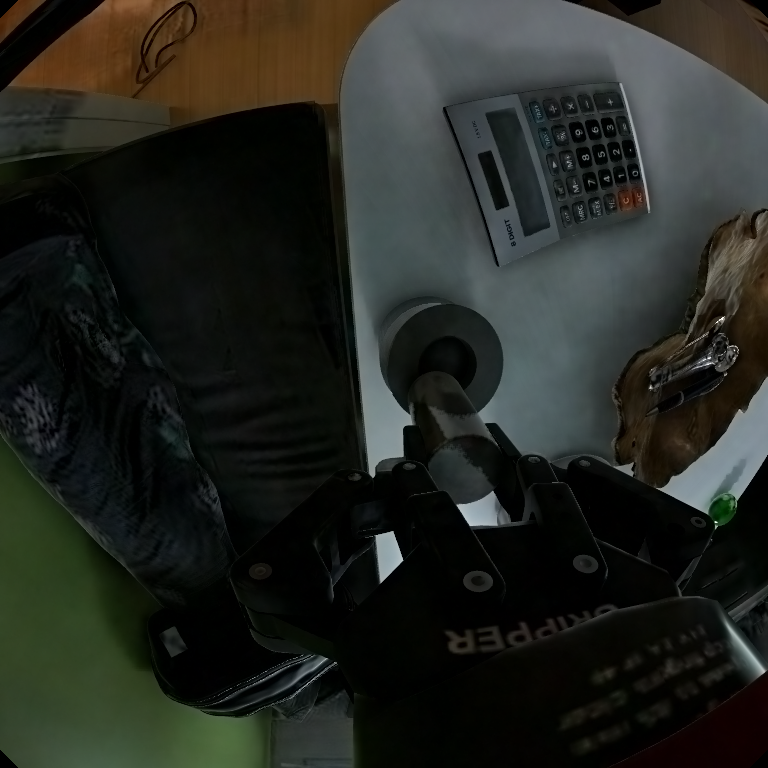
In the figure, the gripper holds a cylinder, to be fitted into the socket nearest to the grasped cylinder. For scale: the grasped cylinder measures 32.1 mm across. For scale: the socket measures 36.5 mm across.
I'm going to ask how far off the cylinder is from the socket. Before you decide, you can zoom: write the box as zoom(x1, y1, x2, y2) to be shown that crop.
zoom(380, 300, 590, 510)
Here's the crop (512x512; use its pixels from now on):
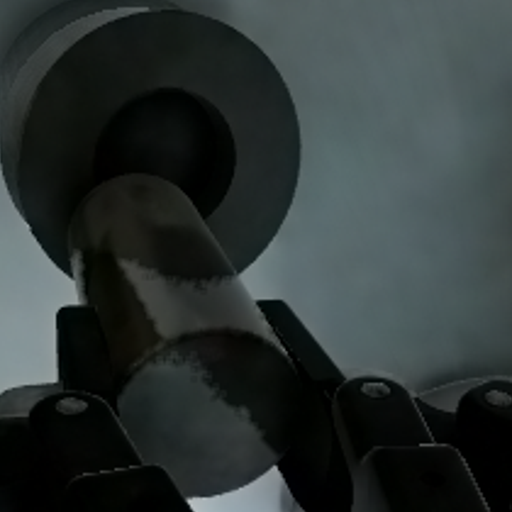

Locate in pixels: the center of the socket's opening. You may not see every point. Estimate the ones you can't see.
(166, 162)

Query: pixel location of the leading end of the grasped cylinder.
(134, 237)

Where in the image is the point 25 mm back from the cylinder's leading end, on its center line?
(150, 278)

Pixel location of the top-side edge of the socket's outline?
(168, 87)

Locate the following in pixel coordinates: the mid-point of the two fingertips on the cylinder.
(169, 348)

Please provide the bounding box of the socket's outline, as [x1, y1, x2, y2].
[93, 87, 235, 234]

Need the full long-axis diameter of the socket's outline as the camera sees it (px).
150

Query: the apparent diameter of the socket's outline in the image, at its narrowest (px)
139

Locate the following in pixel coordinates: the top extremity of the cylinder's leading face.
(137, 172)

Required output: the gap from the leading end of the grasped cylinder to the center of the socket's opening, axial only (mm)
5.3

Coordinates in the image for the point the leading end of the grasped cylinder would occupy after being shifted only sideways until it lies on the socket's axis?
(173, 166)

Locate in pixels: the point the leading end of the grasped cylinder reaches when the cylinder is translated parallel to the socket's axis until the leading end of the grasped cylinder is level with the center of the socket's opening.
(128, 231)

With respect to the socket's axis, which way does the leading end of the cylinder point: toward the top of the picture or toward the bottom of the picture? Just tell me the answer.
up

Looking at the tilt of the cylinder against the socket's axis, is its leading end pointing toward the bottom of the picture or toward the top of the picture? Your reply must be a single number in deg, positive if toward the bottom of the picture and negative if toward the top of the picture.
-5

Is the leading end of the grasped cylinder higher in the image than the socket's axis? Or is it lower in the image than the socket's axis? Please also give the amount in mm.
17.0 mm lower

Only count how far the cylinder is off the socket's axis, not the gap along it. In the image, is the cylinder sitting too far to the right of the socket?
No

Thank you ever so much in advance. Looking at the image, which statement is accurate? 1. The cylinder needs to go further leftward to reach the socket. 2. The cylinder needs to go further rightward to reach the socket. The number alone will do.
2

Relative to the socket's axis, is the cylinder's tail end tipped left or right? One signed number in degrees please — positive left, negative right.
7

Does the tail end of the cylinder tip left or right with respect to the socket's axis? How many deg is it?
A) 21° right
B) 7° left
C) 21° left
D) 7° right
B

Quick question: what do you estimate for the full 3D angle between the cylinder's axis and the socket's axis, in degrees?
9
